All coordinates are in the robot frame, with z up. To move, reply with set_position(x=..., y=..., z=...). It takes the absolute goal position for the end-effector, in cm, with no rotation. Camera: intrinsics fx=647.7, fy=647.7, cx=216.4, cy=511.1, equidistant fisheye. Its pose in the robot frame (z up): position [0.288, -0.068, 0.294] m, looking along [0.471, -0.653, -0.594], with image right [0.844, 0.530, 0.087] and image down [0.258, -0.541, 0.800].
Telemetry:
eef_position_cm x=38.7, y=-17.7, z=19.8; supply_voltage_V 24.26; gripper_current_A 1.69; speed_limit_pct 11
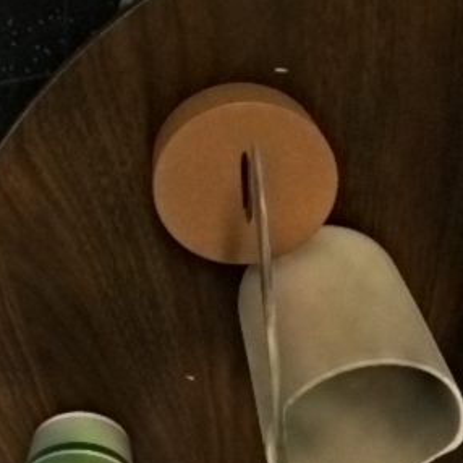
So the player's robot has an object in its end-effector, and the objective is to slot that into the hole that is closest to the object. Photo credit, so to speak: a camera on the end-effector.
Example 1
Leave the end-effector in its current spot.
set_position(x=38.7, y=-17.7, z=19.8)

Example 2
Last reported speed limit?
11%
